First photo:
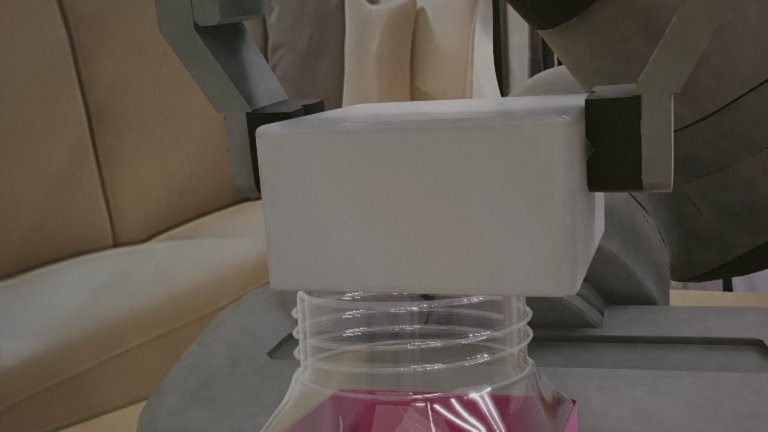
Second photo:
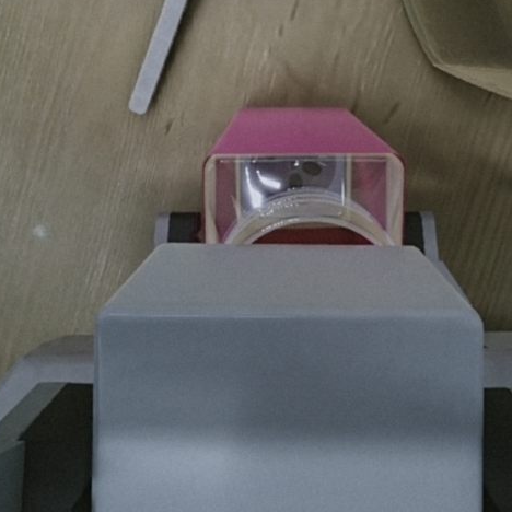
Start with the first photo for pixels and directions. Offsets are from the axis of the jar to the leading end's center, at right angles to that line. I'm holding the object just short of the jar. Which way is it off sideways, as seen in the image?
Right.
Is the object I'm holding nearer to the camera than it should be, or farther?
It's farther than it should be.
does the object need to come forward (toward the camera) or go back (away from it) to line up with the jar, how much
forward, 9.7 mm
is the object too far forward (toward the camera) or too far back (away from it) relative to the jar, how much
too far back, 9.7 mm
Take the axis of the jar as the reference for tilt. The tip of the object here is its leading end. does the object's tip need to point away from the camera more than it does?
no
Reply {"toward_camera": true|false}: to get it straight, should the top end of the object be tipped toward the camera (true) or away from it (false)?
{"toward_camera": false}
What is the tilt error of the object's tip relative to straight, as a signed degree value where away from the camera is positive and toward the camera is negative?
+5.9°
